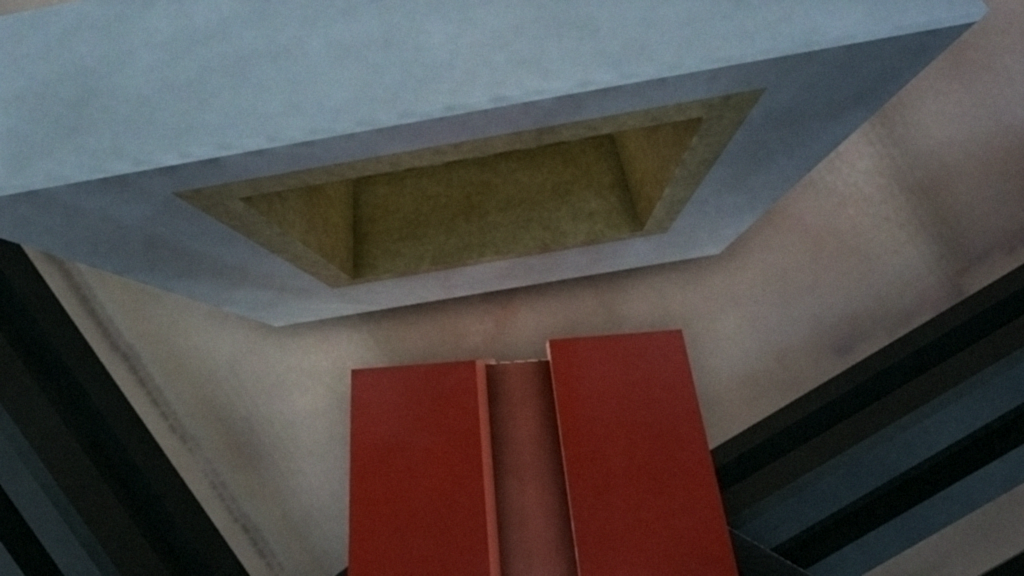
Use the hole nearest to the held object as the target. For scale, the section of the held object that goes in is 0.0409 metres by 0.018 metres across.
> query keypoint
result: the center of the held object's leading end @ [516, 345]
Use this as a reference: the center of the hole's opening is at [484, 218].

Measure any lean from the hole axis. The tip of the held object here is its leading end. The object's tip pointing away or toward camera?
toward

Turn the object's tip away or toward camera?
away

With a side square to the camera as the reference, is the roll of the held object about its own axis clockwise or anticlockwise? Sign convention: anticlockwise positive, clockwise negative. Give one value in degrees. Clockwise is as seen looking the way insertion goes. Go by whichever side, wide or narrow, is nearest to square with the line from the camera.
3.6

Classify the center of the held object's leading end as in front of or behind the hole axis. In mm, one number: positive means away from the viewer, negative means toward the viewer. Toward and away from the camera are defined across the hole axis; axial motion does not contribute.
12

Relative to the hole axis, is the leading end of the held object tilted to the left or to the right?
Right

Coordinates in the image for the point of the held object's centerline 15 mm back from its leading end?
[528, 456]

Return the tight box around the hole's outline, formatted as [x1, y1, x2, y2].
[236, 115, 705, 279]

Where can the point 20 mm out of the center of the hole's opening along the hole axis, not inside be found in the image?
[507, 379]

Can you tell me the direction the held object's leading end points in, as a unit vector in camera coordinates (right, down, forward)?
[-0.10, -0.98, 0.19]

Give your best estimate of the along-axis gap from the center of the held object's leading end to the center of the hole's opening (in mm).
14

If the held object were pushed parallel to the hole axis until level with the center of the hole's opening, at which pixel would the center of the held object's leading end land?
[503, 255]
